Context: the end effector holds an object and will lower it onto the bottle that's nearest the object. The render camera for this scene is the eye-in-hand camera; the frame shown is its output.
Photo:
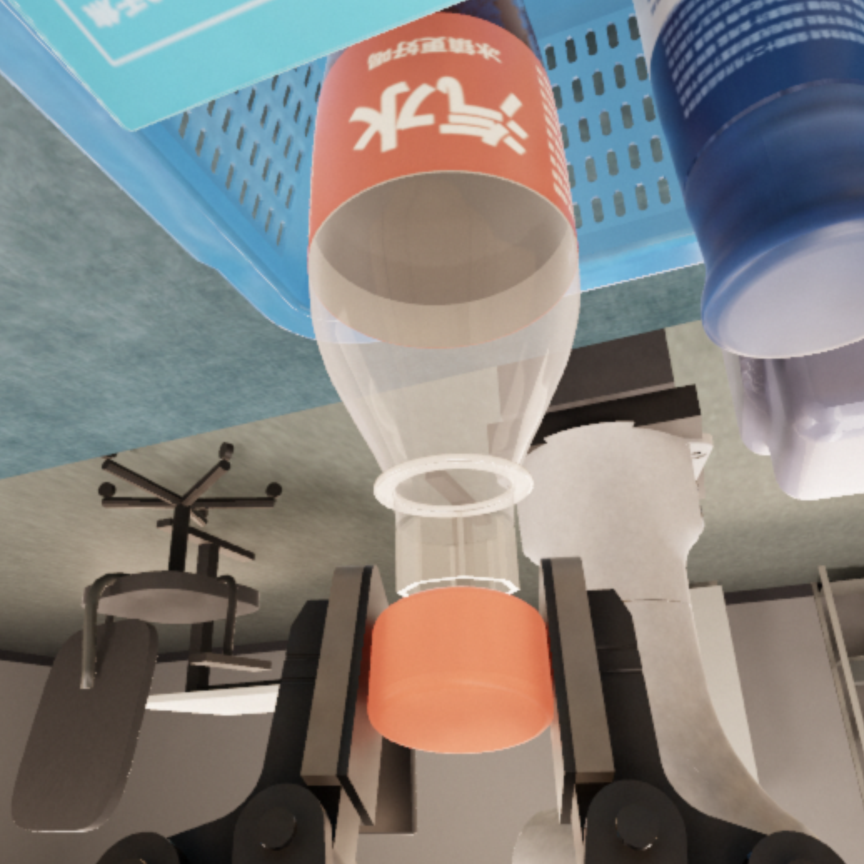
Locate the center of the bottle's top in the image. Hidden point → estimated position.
(458, 591)
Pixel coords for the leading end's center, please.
(459, 628)
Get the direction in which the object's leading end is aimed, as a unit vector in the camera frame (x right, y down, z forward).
[0.00, -0.76, 0.65]
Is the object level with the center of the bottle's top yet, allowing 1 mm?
No
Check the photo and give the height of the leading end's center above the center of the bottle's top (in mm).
10 mm
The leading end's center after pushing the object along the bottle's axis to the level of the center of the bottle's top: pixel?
(456, 572)
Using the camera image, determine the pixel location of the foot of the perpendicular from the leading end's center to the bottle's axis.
(461, 642)
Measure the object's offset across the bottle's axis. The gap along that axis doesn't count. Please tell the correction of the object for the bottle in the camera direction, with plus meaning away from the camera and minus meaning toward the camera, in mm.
+15 mm
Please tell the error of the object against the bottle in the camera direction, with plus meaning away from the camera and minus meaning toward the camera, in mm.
-15 mm
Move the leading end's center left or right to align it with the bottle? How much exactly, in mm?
0 mm
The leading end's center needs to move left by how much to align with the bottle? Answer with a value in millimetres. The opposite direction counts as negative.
0
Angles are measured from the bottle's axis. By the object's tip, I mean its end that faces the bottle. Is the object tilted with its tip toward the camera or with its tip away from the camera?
It's tilted 19° with its tip away from the camera.
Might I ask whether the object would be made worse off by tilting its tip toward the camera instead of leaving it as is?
No
